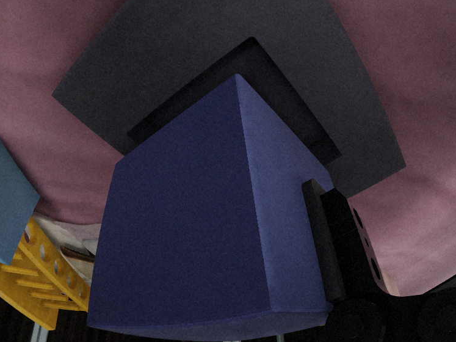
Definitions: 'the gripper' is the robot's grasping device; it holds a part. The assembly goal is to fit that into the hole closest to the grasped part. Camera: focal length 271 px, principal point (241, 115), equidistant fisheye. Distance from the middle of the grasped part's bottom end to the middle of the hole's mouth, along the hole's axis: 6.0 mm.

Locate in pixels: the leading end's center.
(227, 169)
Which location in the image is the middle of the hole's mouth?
(238, 146)
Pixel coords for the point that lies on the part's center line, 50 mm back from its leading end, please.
(238, 284)
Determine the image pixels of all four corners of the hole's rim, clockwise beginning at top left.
(125, 134), (252, 35), (342, 155), (230, 211)
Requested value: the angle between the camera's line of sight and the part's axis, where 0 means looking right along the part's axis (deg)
51.5 degrees
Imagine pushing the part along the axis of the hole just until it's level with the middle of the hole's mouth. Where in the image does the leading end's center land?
(227, 159)
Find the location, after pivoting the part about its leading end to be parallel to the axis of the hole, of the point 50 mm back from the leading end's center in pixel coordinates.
(226, 282)
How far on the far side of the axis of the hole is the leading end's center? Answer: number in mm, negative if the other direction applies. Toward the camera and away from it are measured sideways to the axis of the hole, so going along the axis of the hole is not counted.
8
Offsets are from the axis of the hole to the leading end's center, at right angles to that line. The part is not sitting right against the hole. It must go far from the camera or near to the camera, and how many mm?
Near to the camera, by 8 mm.
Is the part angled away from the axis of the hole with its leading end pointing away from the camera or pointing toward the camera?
Toward
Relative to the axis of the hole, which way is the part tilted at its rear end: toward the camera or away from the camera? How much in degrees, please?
Away, 3.5 degrees
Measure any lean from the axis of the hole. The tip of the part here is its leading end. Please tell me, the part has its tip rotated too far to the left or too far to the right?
Too far to the left.
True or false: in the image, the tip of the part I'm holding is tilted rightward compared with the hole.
False
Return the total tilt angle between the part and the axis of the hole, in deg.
5.3 degrees
